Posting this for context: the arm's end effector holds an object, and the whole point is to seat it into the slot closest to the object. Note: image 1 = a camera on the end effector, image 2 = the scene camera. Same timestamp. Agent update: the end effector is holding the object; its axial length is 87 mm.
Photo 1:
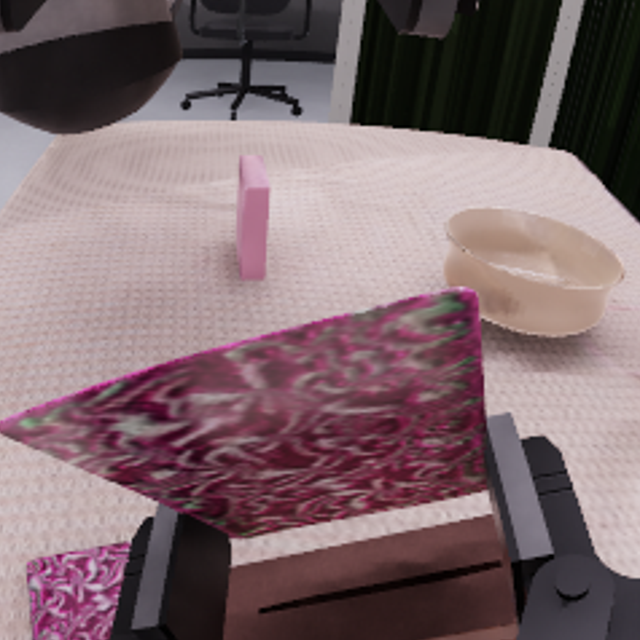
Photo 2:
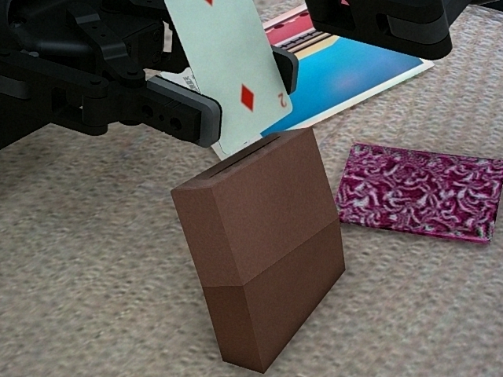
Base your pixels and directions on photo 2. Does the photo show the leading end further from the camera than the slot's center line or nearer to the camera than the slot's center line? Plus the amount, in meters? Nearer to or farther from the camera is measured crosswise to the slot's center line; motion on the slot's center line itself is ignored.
0.0106 m nearer
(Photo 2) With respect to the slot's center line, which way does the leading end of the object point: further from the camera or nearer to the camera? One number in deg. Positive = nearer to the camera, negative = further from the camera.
0
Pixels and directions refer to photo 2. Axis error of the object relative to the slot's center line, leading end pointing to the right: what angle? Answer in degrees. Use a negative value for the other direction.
4
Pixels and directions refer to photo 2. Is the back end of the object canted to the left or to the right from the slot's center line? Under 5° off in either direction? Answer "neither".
neither
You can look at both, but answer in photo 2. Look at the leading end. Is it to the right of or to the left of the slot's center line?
right
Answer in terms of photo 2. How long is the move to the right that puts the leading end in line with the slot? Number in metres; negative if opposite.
-0.0100
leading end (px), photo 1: [360, 515]
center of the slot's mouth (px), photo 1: [376, 588]
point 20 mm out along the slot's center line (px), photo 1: [354, 575]
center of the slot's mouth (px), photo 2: [245, 156]
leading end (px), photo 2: [260, 132]
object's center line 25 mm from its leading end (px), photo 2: [241, 82]
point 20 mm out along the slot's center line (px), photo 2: [233, 116]
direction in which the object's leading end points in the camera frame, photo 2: [0.36, 0.90, 0.23]
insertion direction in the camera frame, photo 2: [0.29, 0.93, 0.23]
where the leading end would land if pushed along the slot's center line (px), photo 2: [267, 154]
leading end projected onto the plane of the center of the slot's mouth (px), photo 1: [372, 526]
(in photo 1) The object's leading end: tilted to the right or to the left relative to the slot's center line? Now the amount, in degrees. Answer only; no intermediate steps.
3° left
